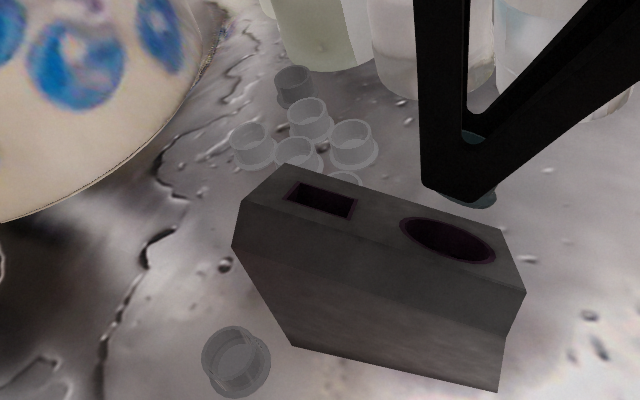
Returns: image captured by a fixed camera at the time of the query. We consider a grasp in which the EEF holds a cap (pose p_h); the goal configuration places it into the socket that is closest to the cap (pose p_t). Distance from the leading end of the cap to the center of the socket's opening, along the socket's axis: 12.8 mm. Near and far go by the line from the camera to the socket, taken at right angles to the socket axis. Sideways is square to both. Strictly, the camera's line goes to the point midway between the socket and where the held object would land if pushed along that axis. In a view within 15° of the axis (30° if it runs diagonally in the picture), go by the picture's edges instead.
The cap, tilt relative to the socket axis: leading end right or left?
Left
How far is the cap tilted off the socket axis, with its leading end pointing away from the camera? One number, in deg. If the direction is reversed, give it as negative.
9.6
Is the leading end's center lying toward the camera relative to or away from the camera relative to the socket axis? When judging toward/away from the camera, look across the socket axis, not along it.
Away
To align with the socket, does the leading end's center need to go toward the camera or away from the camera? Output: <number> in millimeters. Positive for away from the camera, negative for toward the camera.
-9.2
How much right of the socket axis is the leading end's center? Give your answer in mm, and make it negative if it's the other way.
-2.6
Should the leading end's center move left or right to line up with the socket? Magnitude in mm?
Right, 2.6 mm
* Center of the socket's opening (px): (446, 238)
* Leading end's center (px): (456, 185)
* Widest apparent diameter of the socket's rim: 91 px
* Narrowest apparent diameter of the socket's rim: 29 px
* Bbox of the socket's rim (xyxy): [404, 219, 490, 260]
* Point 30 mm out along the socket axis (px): (486, 135)
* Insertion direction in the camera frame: [-0.25, 0.91, 0.33]
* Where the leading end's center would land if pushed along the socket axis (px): (441, 225)
